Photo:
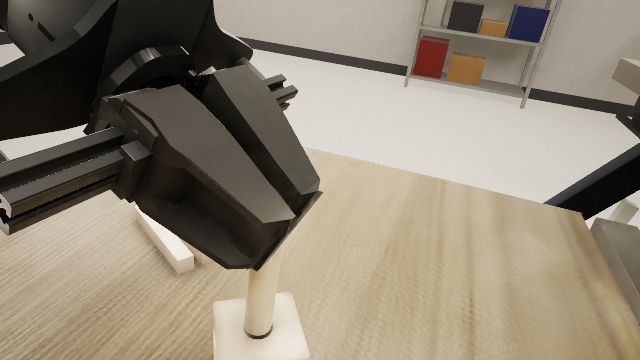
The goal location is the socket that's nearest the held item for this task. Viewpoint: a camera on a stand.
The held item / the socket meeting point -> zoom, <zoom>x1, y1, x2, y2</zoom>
<zoom>190, 220, 320, 350</zoom>
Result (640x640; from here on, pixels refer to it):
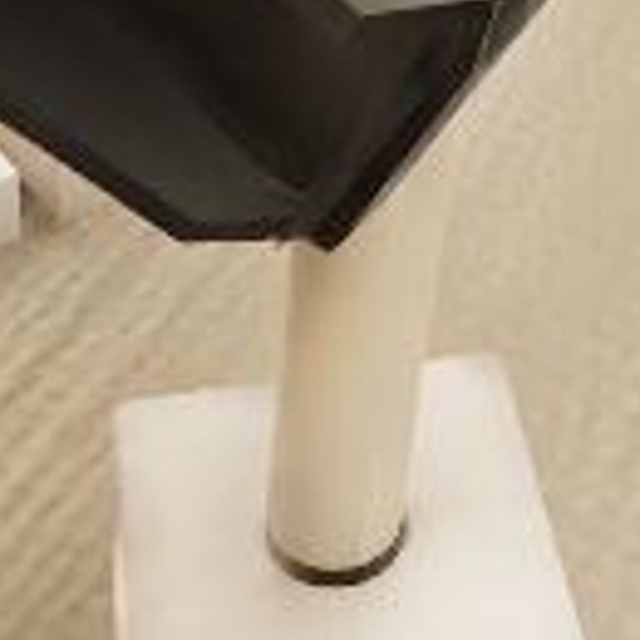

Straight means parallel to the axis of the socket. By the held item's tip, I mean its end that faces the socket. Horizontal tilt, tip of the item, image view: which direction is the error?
Left

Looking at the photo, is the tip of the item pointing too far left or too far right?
It's pointing too far left.

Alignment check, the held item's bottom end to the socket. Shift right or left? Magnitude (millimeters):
Right, 0.2 mm

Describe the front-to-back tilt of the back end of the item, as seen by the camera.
Leaning toward the camera
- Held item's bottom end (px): x=333, y=516
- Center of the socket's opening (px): x=336, y=527
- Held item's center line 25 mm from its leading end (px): x=364, y=248
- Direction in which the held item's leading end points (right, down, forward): [-0.16, 0.85, 0.51]
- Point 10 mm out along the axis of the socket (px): x=342, y=421
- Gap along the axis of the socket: 1.6 mm
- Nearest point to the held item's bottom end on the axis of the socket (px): x=337, y=511
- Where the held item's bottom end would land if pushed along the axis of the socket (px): x=332, y=532
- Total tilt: 4 degrees
